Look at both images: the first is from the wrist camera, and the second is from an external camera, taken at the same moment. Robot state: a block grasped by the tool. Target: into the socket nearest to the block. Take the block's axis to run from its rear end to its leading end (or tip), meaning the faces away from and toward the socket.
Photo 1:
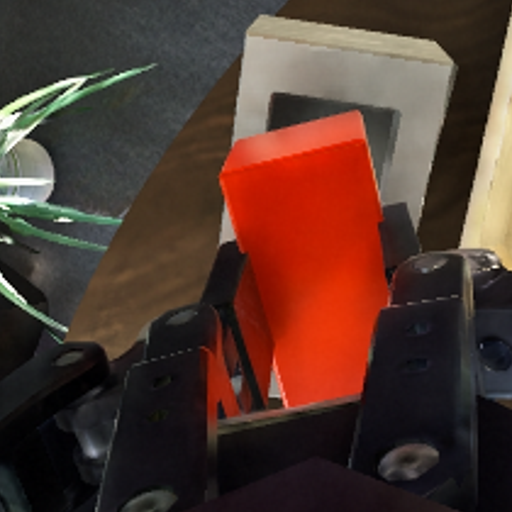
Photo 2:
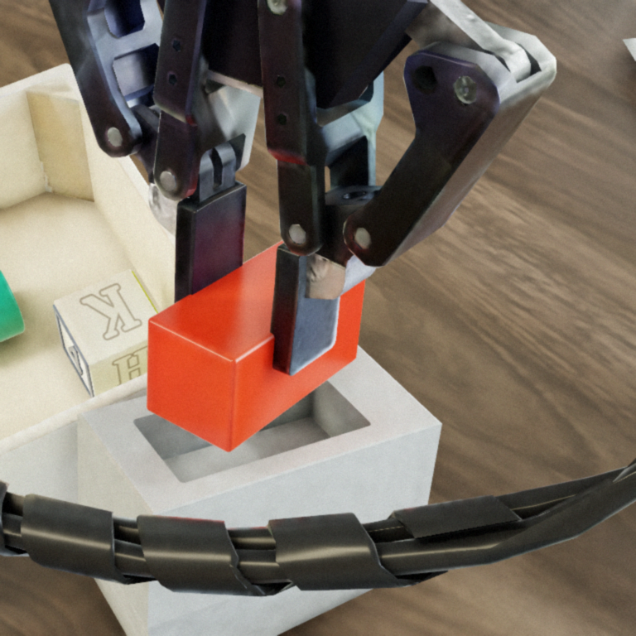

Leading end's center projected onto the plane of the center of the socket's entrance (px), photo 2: [252, 415]
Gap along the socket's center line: 10.8 mm
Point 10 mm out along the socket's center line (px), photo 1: [314, 238]
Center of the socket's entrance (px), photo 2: [253, 422]
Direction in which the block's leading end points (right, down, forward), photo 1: [0.08, -0.36, 0.93]
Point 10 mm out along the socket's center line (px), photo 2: [255, 394]
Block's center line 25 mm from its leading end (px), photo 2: [261, 310]

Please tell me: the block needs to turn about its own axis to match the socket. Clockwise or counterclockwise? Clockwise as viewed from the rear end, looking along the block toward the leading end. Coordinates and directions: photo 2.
Clockwise

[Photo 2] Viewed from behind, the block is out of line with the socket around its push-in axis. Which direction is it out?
Counterclockwise
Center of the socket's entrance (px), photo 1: [315, 224]

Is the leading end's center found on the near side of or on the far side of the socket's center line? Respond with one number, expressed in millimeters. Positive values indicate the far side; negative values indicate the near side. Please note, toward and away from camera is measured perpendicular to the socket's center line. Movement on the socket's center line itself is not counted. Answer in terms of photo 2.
+3.5

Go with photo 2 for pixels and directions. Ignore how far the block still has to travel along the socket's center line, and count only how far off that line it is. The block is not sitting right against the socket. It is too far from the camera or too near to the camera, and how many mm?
Too far from the camera, by 3.5 mm.

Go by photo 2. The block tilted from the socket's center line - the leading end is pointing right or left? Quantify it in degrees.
0°
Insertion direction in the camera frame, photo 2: [-0.09, 0.84, 0.53]
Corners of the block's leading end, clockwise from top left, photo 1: [233, 138], [360, 108], [413, 348], [296, 370]
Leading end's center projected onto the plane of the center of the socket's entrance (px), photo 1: [327, 232]
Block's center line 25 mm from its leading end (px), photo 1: [324, 289]
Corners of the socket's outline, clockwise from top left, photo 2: [131, 420], [316, 369], [372, 424], [180, 484]
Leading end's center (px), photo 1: [326, 247]
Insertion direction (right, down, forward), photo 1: [0.07, -0.37, 0.93]

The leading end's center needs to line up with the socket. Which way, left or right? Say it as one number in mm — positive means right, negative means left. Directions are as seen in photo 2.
+0.3

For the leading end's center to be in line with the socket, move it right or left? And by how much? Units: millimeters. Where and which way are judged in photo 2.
Right, 0.3 mm
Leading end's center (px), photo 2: [255, 384]

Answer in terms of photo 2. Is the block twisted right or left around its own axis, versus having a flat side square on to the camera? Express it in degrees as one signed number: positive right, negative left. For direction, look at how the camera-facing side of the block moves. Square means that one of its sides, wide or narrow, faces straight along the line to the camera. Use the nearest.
-35
